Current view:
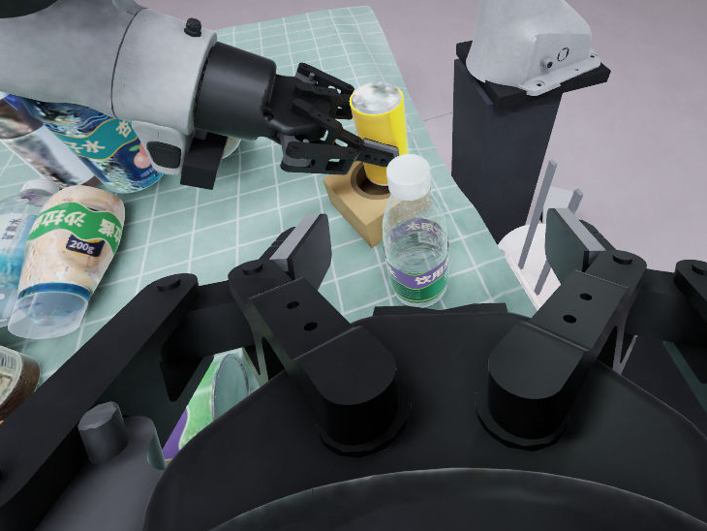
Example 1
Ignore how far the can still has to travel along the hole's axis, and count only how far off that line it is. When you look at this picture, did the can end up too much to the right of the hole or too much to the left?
right
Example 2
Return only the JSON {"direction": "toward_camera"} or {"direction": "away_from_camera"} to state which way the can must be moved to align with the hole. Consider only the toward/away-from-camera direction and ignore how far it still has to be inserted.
{"direction": "toward_camera"}
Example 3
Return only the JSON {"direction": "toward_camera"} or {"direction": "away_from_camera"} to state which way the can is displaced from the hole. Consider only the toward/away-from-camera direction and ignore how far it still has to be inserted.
{"direction": "away_from_camera"}
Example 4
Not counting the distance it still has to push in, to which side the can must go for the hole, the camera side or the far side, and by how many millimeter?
To the camera side, 6 mm.
